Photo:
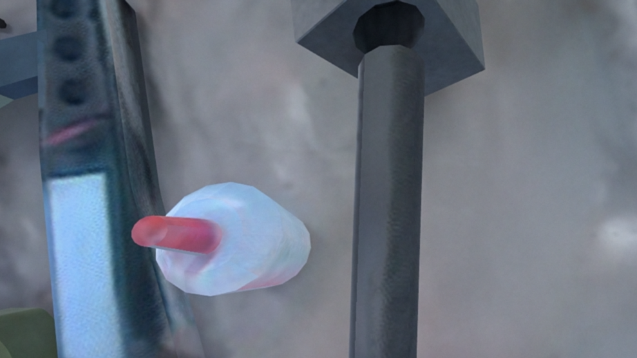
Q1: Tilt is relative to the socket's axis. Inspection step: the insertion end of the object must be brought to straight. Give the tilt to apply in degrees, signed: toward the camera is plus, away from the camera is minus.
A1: 4°
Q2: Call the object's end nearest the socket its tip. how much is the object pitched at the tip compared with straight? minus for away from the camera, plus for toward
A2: -4°
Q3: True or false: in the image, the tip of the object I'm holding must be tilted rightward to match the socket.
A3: False
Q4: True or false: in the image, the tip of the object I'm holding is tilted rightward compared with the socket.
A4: True
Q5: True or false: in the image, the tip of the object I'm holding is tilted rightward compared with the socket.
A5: True
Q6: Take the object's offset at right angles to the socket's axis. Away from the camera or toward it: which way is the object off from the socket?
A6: away
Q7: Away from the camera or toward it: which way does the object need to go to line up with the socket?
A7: toward
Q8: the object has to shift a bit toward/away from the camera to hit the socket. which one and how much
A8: toward, 4.2 mm
